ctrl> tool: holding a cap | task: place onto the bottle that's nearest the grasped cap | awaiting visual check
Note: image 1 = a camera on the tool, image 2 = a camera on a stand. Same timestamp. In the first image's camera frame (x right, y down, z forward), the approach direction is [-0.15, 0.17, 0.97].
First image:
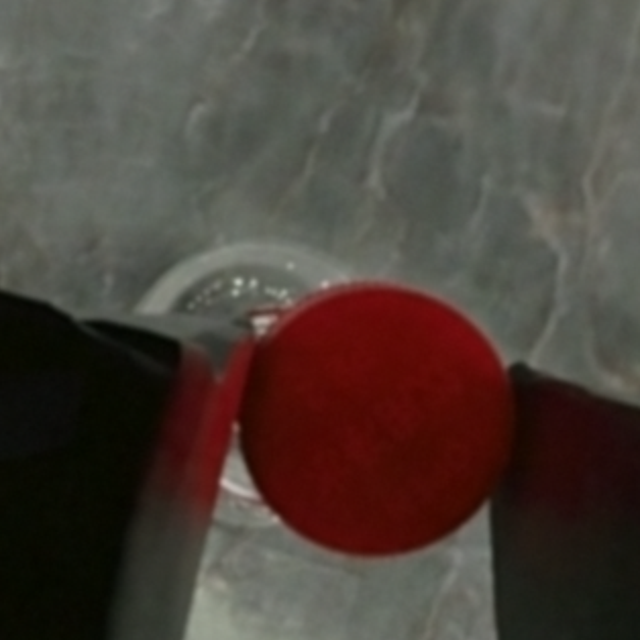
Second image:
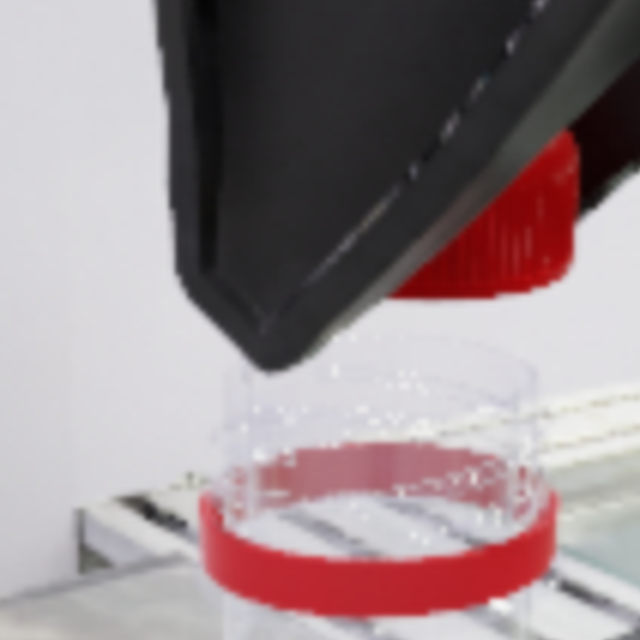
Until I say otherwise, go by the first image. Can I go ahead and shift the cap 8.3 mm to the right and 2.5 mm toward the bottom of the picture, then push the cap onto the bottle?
Not yet. That move goes the wrong way. Swing the cap's rear end 2° to the right and 3° toward the top of the picture, pivoting on its leading end. Shift the cap 8.3 mm to the left and 2.5 mm toward the bottom of the picture. Then slide it straight on.
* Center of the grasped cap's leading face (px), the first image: x=367, y=410
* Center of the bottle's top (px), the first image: x=286, y=424
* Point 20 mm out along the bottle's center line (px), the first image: x=300, y=450
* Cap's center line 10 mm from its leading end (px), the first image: x=380, y=426
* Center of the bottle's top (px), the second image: x=385, y=373
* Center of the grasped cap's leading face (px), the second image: x=399, y=247
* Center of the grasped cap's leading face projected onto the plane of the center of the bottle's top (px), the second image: x=397, y=343
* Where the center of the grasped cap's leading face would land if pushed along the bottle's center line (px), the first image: x=355, y=402

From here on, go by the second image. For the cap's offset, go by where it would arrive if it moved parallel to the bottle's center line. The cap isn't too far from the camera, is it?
Yes, it is.

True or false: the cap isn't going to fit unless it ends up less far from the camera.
True

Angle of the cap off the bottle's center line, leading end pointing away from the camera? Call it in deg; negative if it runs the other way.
3

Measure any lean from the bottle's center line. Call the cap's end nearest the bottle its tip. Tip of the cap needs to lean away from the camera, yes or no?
No
